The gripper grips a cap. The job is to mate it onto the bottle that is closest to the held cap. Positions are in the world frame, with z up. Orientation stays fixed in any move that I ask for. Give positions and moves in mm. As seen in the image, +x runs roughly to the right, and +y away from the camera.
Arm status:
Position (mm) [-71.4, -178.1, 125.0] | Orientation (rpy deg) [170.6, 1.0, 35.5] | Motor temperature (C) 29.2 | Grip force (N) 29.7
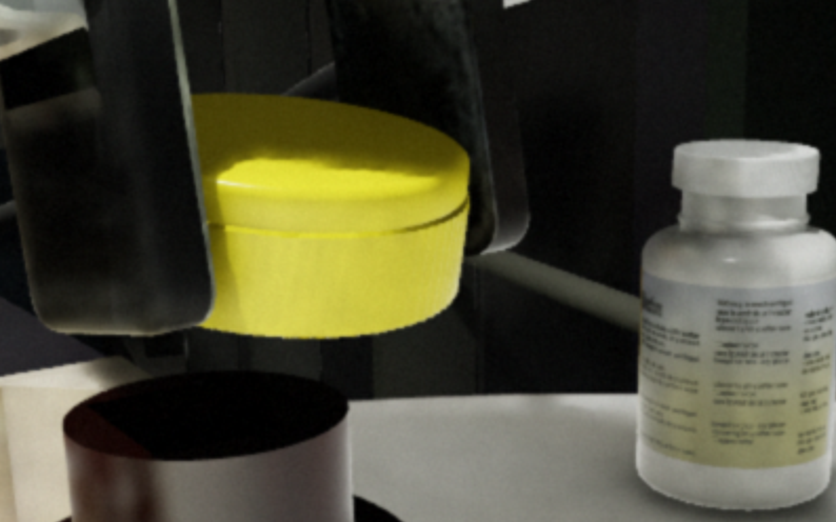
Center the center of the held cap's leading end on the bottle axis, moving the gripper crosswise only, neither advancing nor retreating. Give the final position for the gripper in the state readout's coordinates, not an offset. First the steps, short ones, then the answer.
Now at [-71.4, -178.1, 125.0]
Move by [-8.0, 2.4, 0.0]
x: -71.4 - 8.0 = -79.4
y: -178.1 + 2.4 = -175.7
z: 125.0 + 0.0 = 125.0
Answer: [-79.4, -175.7, 125.0]

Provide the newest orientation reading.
[170.6, 1.0, 35.5]

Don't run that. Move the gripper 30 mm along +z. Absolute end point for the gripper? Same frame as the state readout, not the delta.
[-71.4, -178.1, 155.0]
